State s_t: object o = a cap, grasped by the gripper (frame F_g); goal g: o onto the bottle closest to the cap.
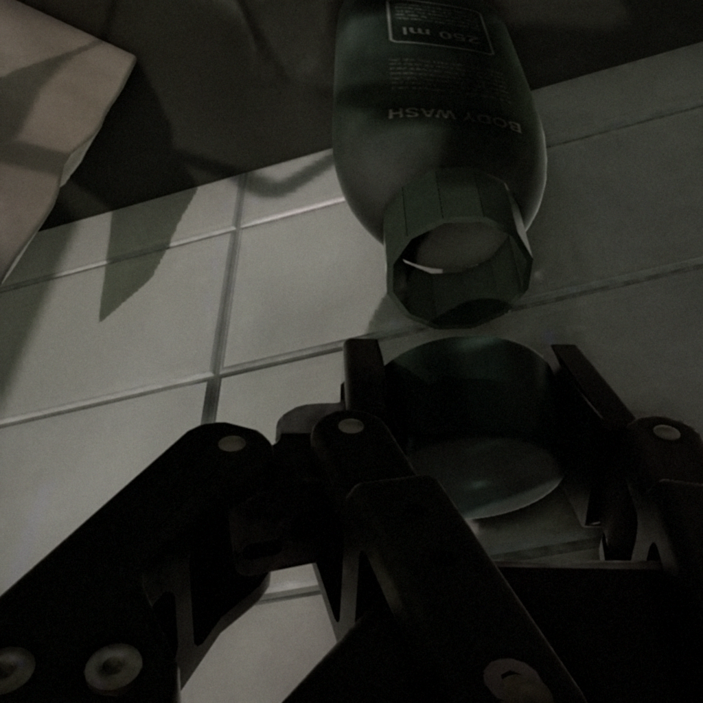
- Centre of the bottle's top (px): (458, 276)
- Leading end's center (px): (461, 383)
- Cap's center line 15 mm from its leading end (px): (469, 444)
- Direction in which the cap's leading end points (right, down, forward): [-0.02, -0.78, 0.62]
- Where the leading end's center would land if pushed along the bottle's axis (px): (449, 310)
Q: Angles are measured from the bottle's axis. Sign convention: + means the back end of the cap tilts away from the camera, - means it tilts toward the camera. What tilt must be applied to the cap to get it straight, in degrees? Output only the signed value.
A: -7
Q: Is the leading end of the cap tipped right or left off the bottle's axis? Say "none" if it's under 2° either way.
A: none
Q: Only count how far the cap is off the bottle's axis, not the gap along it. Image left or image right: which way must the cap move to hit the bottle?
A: Image right
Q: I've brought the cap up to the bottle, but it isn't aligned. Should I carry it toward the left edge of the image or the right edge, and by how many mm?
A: The right edge, 3.3 mm
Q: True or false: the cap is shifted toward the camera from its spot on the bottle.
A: False
